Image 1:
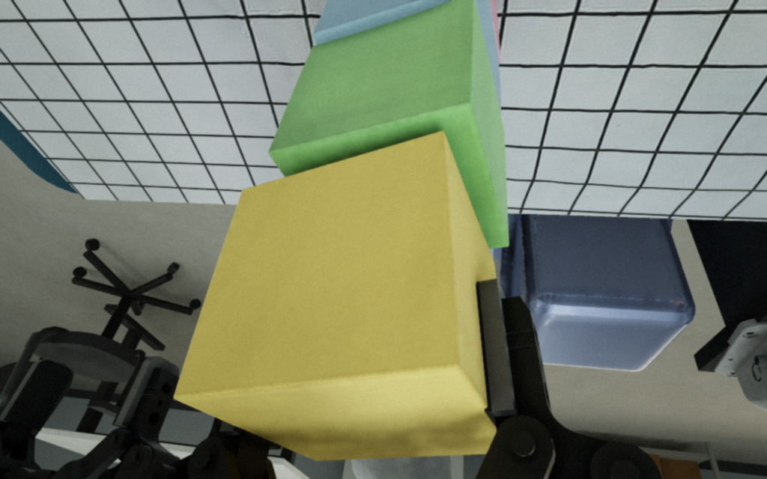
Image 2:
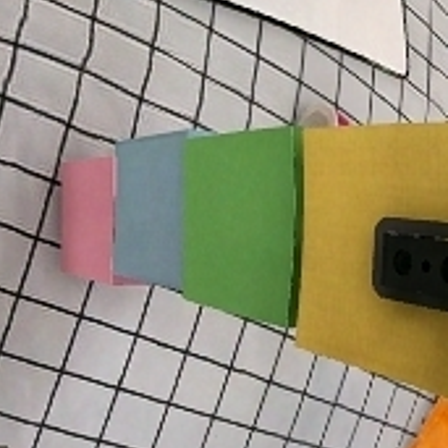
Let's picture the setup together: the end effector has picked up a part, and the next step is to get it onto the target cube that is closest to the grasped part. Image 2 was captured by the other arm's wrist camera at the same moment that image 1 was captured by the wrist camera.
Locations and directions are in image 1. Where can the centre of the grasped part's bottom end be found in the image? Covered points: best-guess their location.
(378, 228)
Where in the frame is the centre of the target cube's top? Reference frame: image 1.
(396, 204)
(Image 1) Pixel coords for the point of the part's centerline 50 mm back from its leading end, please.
(370, 356)
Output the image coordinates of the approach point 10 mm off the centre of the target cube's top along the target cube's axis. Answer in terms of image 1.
(393, 225)
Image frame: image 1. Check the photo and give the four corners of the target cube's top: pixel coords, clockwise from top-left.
(263, 154), (471, 104), (511, 248), (349, 267)
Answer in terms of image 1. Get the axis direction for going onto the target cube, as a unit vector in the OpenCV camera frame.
[0.13, -0.79, 0.60]
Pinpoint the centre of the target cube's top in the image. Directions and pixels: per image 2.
(353, 230)
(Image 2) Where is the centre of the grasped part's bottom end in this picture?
(357, 239)
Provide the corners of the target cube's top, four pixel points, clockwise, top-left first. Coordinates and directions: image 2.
(291, 123), (402, 143), (396, 321), (286, 330)
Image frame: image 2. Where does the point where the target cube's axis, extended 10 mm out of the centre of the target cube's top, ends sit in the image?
(372, 232)
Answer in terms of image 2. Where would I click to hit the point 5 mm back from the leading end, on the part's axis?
(367, 240)
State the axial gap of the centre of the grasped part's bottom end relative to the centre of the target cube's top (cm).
0.8 cm
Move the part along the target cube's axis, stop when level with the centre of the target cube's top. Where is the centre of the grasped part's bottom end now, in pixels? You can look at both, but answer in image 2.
(342, 237)
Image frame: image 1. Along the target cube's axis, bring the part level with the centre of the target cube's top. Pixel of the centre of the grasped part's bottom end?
(381, 212)
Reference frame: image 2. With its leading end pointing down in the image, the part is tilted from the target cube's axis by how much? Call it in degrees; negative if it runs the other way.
-1
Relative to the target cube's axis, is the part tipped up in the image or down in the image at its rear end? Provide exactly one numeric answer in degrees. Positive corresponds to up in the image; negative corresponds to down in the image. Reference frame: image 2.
-1
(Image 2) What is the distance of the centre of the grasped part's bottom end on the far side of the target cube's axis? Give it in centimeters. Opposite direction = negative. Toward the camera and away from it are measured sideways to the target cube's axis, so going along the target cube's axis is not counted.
-0.7
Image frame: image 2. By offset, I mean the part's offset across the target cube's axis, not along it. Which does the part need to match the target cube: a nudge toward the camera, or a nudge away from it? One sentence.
It needs a nudge away from the camera.
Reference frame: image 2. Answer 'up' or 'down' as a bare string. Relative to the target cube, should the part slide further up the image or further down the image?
up
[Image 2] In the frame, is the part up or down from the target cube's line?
It's down from the line in the frame.
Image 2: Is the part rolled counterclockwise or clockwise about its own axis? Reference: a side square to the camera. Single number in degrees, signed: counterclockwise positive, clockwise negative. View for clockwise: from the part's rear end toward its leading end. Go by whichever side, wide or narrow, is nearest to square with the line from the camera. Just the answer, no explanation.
4
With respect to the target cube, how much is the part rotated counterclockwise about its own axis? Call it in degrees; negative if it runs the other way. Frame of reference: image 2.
1
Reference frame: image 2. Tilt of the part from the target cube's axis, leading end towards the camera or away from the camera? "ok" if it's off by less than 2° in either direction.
towards
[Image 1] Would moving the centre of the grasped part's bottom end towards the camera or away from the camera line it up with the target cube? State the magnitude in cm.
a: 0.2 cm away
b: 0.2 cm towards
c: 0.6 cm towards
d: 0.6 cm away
c
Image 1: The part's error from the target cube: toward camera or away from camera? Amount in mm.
Away from camera, 6 mm.
